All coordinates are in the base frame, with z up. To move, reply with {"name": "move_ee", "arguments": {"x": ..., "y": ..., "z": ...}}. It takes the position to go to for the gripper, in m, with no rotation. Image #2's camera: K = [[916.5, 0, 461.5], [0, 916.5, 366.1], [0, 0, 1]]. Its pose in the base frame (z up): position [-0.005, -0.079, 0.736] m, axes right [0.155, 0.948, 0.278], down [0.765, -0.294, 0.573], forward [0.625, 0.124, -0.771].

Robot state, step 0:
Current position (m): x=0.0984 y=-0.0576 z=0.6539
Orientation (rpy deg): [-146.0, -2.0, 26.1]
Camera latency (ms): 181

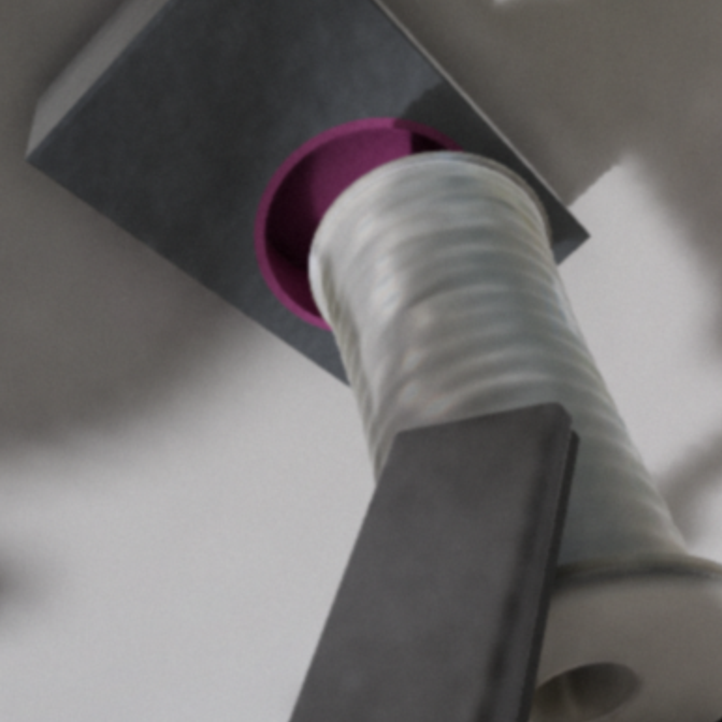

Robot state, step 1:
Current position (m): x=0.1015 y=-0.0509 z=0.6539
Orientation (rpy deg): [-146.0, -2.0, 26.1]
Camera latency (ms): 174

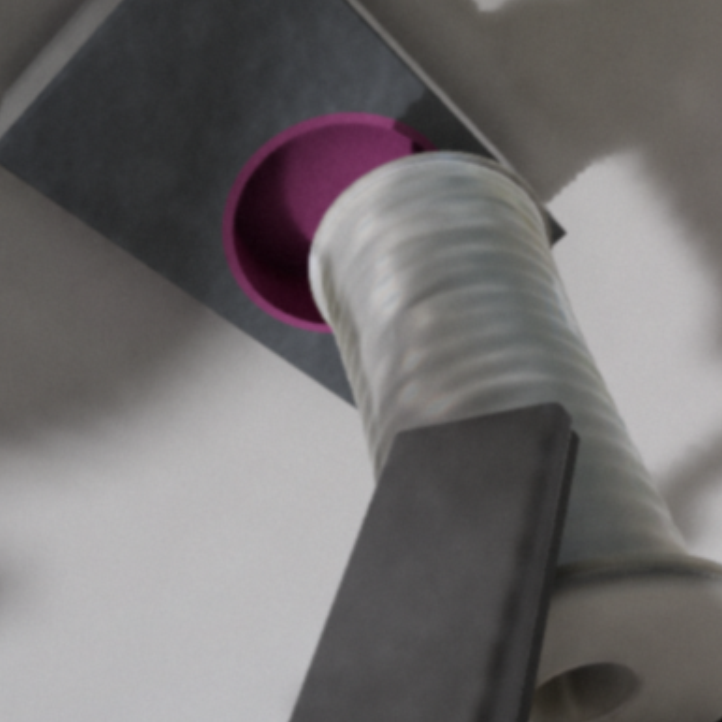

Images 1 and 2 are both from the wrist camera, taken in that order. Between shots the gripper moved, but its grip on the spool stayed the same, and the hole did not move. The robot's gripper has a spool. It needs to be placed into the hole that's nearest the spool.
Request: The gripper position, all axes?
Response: x=0.1015 y=-0.0509 z=0.6539
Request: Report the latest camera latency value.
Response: 174 ms
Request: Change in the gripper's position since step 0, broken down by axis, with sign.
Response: x=0.0031 y=0.0067 z=0.0000
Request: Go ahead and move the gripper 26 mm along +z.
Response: {"name": "move_ee", "arguments": {"x": 0.1015, "y": -0.0509, "z": 0.6799}}
